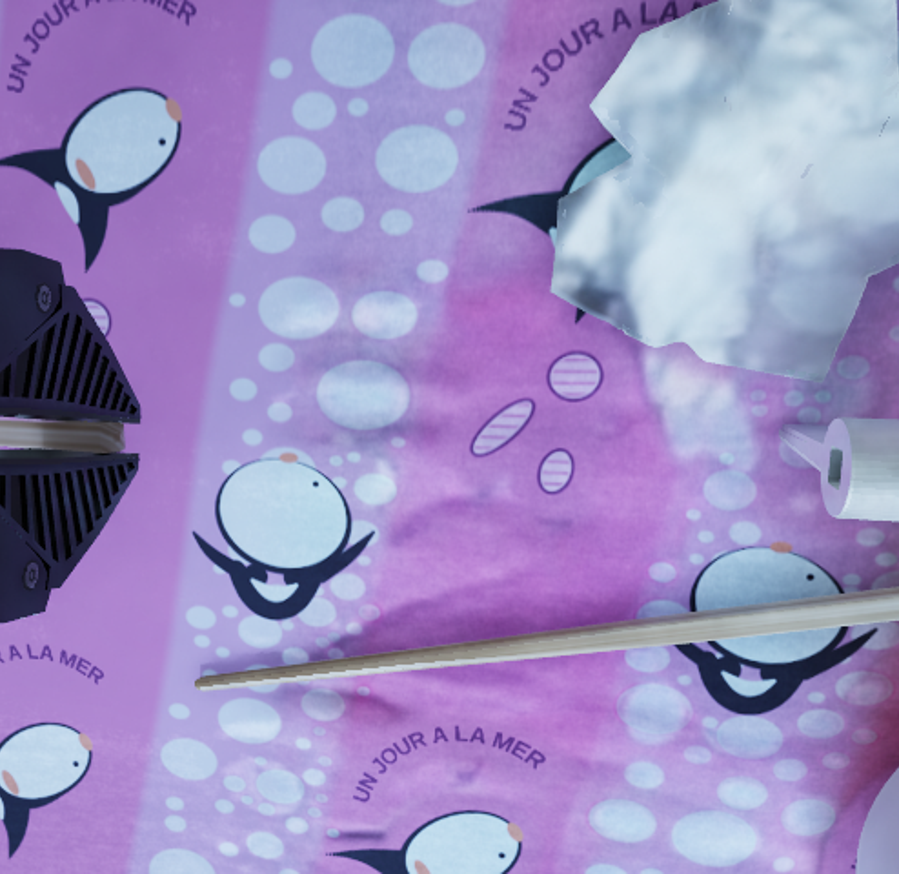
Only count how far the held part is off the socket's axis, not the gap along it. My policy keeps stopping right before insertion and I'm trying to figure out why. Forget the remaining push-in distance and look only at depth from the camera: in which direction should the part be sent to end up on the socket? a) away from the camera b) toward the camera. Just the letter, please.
a
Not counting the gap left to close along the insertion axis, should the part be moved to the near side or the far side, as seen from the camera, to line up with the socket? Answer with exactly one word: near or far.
far
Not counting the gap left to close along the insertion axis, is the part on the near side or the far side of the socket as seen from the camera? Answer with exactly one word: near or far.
near
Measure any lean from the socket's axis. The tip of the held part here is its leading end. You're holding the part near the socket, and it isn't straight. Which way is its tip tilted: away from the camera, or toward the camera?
toward
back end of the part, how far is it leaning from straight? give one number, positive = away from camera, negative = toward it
+23°
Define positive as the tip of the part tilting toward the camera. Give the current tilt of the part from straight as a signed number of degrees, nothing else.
23
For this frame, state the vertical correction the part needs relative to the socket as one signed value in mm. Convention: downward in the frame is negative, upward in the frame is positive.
+0.8 mm
